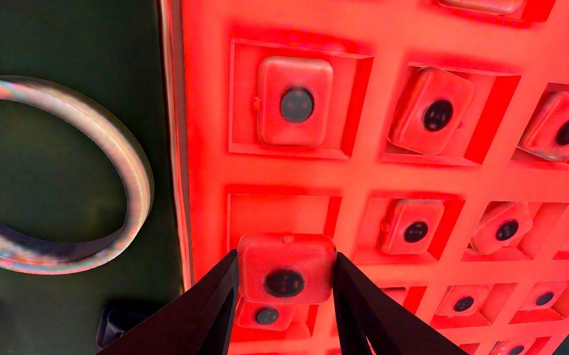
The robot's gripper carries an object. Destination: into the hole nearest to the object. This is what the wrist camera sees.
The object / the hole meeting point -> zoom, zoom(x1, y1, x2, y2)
zoom(170, 150, 370, 350)
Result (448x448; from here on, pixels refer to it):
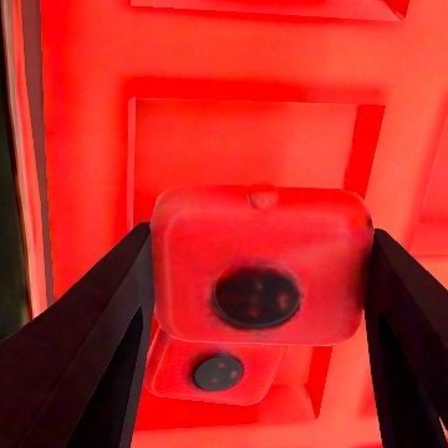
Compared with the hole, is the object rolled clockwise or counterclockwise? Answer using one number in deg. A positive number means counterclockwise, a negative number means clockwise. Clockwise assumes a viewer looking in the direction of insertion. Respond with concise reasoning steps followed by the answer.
Across its leading end, its midline runs from (157, 249) to (363, 256)
Matched to the hole, that would run from (157, 243) to (362, 262)
So it's rolled about 5° counterclockwise
=> 5
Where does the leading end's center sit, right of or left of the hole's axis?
left
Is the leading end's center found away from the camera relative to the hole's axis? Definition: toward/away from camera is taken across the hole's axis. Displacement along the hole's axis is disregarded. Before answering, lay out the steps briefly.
Leading end at (260, 252), hole at (251, 184)
Gap along the axis ≈ 29.2 mm
Pushed straight in, it lands at (243, 168)
Its miss has a component of 17.9 px toward the camera
Scale that way ≈ 3.28 px/mm
Offset = 17.9 / 3.28 = 5.5 mm
=> no
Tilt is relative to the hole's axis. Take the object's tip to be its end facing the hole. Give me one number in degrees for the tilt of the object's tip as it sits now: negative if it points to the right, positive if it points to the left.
-9°
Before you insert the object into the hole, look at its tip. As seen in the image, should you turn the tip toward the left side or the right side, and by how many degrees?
The left side, 9 degrees
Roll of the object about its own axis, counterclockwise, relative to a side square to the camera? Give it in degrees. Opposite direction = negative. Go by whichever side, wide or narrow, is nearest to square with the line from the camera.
-1
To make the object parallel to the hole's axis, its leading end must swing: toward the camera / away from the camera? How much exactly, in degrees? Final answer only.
toward, 2°
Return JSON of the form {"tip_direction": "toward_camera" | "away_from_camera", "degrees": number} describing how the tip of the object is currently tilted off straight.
{"tip_direction": "away_from_camera", "degrees": 2}
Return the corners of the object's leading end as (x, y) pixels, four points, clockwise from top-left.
(153, 178), (373, 185), (354, 318), (160, 311)
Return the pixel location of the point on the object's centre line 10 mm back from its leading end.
(259, 292)
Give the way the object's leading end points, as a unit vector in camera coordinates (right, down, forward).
[0.02, -0.41, 0.91]
